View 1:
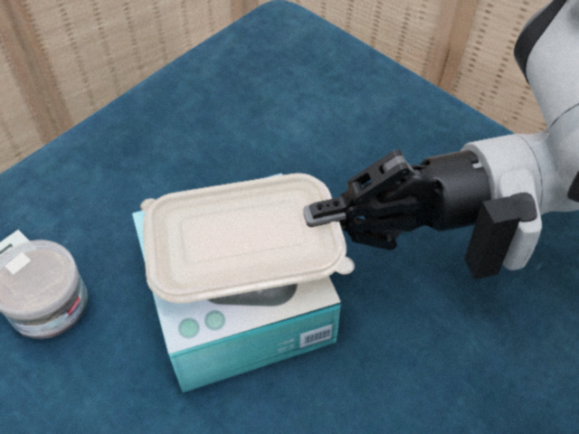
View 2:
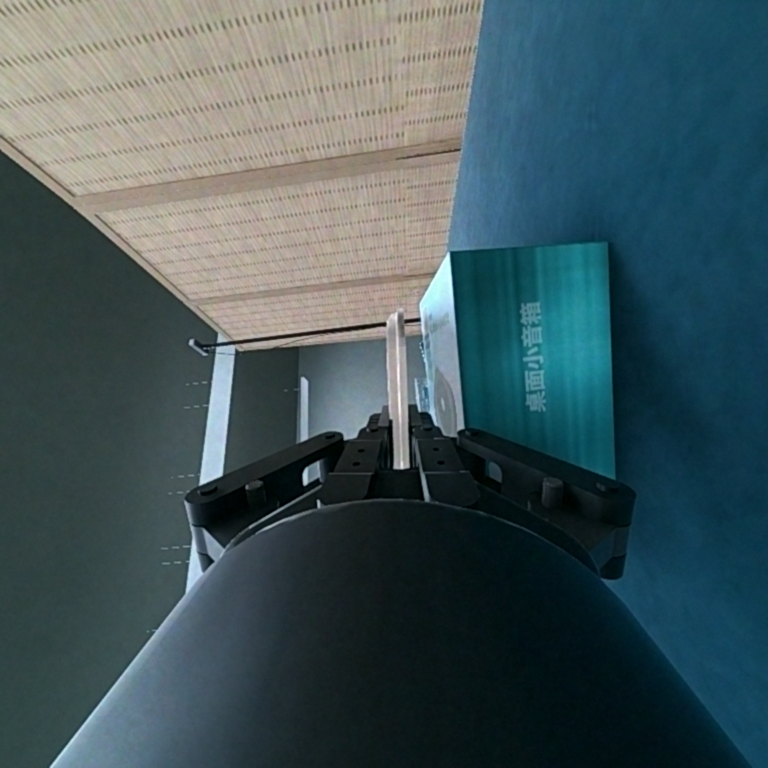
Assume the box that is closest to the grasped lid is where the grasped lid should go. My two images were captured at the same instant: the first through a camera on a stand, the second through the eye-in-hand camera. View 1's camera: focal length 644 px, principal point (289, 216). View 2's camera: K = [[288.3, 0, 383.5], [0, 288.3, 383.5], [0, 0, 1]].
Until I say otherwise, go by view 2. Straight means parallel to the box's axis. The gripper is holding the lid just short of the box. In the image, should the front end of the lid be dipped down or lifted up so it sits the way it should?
up
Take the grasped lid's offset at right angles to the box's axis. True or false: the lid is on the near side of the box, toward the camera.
True
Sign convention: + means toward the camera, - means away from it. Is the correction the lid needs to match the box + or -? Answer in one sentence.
The correction is -.
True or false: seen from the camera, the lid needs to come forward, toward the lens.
False
